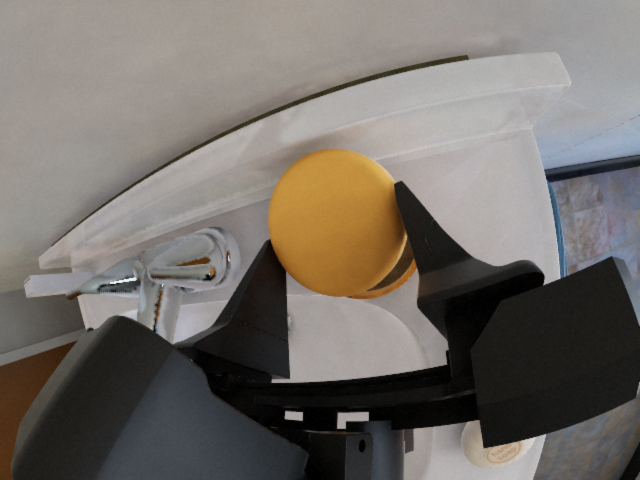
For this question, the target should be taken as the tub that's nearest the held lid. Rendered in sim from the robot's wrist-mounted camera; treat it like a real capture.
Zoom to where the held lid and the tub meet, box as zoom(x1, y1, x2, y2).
zoom(220, 70, 510, 360)
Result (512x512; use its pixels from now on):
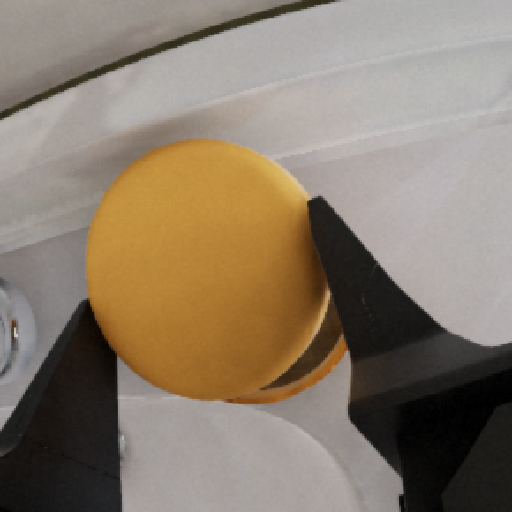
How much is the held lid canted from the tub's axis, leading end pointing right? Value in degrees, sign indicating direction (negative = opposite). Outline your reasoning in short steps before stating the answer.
Leading end at (207, 269)
10 mm back along its center line: (192, 272)
If it were straight, that would be at (197, 269)
The difference has a component of 5.5 px left
At about 3.54 px/mm, that's 5.5 / 3.54 = 1.6 mm
Its rear end leans asin(1.6 / 10) = 9° that way, so its leading end points right
Answer: 9
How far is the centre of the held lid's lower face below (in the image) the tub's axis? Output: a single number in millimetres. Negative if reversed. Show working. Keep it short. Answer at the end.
Leading end at (207, 269), tub at (244, 295)
Gap along the axis ≈ 6.2 mm
Pushed straight on, it lands at (212, 268)
Its miss has a component of 26.4 px up in the image
Scale that way ≈ 3.33 px/mm
Offset = 26.4 / 3.33 = 7.9 mm
Answer: -7.9
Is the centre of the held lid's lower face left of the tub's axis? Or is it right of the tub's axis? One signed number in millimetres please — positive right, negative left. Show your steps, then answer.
Leading end at (207, 269), tub at (244, 295)
Gap along the axis ≈ 6.2 mm
Pushed straight on, it lands at (212, 268)
Its miss has a component of 32.5 px left
Scale that way ≈ 3.25 px/mm
Offset = 32.5 / 3.25 = 10.0 mm
Answer: -10.0
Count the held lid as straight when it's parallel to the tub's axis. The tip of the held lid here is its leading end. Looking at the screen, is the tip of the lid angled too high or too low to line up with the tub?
Too high
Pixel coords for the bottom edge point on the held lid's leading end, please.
(209, 389)
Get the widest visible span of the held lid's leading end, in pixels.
248 px
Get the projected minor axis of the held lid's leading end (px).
226 px
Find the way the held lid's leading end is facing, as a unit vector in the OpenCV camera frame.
[0.46, -0.14, 0.88]
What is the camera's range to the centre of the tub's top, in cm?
14.6 cm
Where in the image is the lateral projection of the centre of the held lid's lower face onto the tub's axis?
(240, 297)
